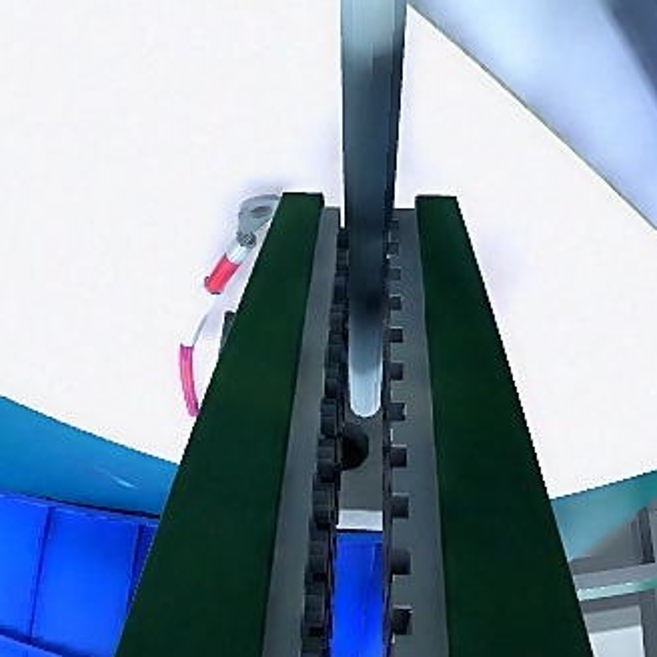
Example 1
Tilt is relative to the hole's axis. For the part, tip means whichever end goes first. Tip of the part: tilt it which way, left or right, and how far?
7° to the left

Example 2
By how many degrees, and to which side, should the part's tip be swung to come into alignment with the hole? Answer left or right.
7 degrees, left

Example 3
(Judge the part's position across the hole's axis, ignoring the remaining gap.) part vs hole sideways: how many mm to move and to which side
1.6 mm, left

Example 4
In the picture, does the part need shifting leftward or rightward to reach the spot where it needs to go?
It needs shifting leftward.

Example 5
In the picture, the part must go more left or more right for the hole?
More left

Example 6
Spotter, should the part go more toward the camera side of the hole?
Yes

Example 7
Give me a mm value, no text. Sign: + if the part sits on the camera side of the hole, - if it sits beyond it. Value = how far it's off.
-4.2
